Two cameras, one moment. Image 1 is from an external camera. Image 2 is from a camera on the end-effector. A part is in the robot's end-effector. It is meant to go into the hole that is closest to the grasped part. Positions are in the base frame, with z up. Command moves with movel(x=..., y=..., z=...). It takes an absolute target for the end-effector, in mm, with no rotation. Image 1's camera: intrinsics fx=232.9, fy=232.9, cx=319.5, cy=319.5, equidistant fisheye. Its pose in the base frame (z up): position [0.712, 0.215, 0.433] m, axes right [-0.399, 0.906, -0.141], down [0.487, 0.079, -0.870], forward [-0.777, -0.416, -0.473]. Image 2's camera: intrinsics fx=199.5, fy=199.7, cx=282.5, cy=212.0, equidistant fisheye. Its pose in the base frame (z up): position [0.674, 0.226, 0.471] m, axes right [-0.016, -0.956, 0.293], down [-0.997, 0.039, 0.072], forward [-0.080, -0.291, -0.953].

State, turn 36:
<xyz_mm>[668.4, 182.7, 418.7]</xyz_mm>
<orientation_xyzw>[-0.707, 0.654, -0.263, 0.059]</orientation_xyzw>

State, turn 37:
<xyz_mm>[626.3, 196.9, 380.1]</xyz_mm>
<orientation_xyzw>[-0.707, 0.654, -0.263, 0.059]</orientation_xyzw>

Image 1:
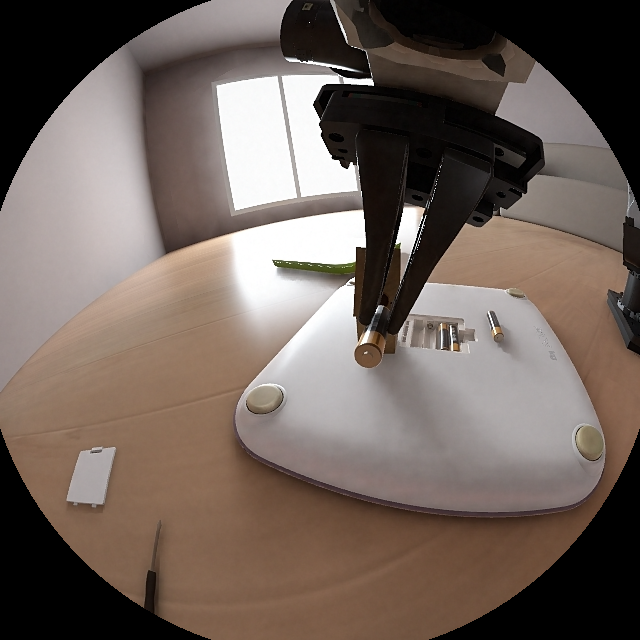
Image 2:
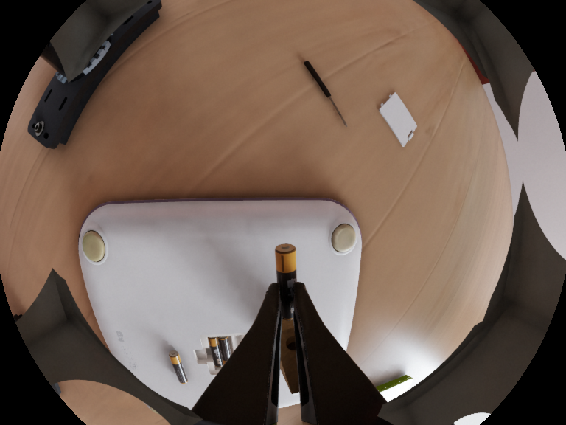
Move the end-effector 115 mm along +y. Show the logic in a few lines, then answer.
Now at [626.3, 196.9, 380.1]
Move by [0.0, 115.0, 0.0]
x: 626.3 + 0.0 = 626.3
y: 196.9 + 115.0 = 311.9
z: 380.1 + 0.0 = 380.1
Answer: movel(x=626.3, y=311.9, z=380.1)

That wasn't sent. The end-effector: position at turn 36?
[668.4, 182.7, 418.7]

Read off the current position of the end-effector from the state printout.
[626.3, 196.9, 380.1]

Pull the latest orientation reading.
[-0.707, 0.654, -0.263, 0.059]
